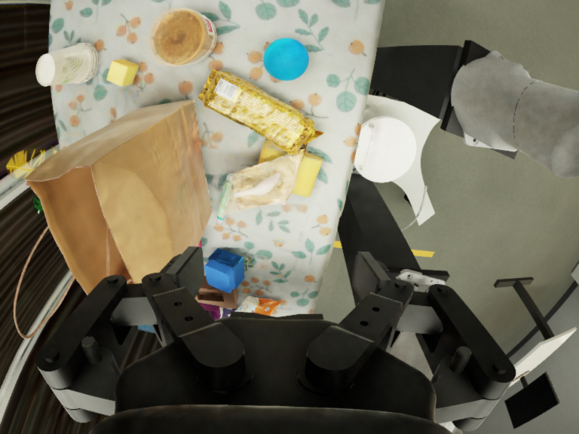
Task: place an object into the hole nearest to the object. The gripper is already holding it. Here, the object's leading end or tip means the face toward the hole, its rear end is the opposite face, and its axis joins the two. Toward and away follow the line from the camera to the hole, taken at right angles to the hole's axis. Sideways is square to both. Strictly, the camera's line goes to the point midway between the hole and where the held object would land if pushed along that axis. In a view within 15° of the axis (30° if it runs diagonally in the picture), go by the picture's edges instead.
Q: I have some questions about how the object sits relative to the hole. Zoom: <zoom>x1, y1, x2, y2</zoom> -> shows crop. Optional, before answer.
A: <zoom>140, 260, 240, 360</zoom>
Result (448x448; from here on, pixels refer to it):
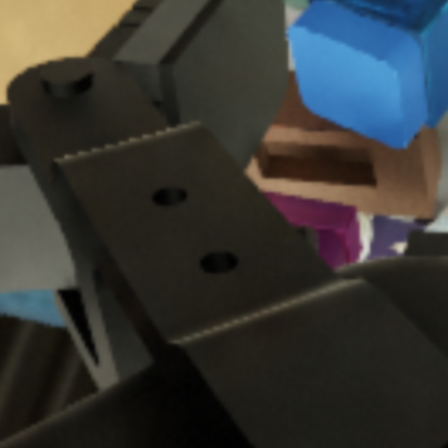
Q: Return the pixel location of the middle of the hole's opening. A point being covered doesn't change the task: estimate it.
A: (313, 163)
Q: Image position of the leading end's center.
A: (300, 218)
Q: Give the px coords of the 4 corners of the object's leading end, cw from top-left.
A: (237, 185), (356, 205), (363, 250), (247, 230)
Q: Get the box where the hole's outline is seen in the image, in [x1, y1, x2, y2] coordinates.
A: [249, 138, 377, 187]
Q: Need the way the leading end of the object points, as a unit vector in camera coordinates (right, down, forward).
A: [0.08, -0.40, 0.91]
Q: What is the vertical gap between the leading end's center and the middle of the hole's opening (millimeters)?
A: 36
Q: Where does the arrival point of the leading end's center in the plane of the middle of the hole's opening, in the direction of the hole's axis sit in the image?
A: (314, 164)
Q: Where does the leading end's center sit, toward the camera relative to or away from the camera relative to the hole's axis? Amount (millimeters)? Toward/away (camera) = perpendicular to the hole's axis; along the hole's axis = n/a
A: Can't tell exactly from this view: somewhere between 9 mm toward and 4 mm away. I'd look again from closer, or from another side.
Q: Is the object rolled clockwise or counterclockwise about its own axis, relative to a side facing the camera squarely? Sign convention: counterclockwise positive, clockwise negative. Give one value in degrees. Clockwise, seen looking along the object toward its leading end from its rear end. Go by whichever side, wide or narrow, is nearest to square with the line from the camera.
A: 25
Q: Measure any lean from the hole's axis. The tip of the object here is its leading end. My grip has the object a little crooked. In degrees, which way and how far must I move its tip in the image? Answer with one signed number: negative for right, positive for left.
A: 8°
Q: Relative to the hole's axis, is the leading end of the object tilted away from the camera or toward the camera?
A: Away
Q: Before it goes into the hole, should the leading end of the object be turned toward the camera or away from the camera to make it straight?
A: toward
